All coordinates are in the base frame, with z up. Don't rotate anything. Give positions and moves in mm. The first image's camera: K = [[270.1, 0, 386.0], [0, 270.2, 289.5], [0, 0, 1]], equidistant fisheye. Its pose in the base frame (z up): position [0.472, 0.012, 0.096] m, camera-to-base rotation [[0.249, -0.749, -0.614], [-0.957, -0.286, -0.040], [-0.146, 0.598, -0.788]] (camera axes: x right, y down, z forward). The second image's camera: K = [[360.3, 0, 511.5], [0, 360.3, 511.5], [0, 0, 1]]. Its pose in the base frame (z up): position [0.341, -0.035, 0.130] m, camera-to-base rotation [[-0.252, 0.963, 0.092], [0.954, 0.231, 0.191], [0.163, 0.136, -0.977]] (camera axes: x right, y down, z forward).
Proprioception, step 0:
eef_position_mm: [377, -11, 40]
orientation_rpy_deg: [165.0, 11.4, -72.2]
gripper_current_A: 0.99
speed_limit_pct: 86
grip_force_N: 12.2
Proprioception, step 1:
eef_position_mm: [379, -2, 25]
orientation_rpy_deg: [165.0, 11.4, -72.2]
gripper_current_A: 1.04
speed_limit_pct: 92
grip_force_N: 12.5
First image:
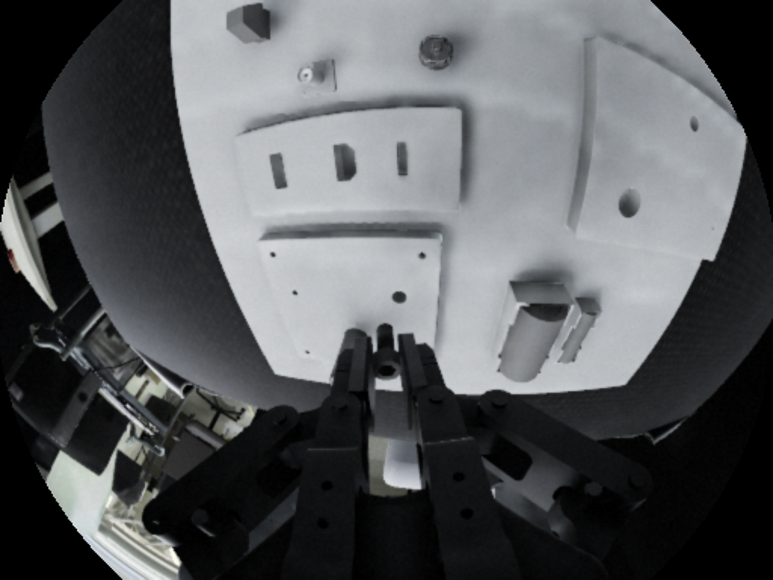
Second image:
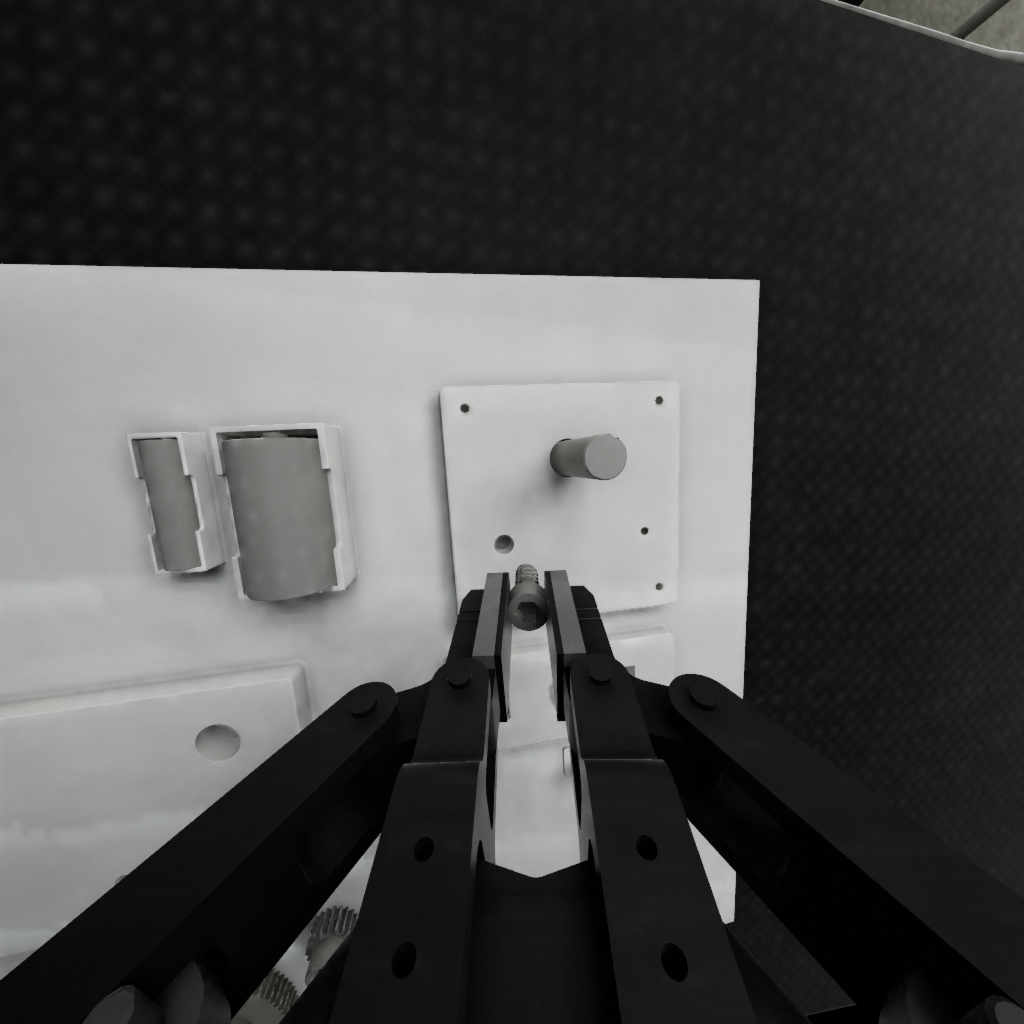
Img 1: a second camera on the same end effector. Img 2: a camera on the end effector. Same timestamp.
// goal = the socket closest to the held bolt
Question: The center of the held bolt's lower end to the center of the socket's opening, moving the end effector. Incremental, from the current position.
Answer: [-3, -5, -31]
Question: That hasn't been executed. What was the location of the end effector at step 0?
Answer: [377, -11, 40]
